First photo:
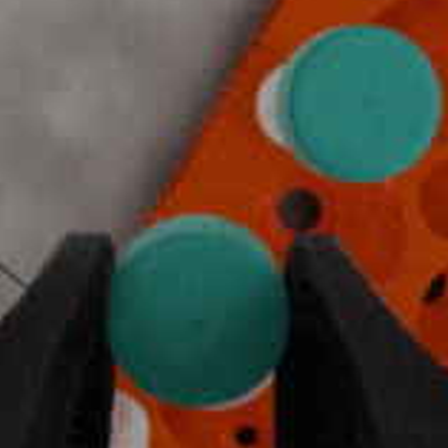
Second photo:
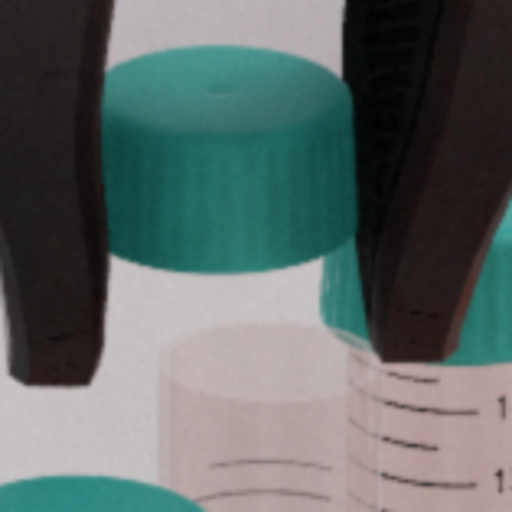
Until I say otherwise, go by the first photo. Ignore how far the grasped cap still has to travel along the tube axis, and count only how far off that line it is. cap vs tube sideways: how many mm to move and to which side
3.0 mm, right

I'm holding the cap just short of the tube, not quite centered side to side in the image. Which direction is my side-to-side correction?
Rightward.

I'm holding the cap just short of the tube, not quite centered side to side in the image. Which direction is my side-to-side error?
Leftward.

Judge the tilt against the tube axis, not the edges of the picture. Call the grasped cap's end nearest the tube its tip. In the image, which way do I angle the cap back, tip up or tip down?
Tip down

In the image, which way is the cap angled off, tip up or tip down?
Tip up

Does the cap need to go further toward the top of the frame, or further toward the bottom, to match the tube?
Further toward the bottom

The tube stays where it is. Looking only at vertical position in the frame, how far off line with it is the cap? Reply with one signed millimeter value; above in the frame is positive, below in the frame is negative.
+7.8 mm
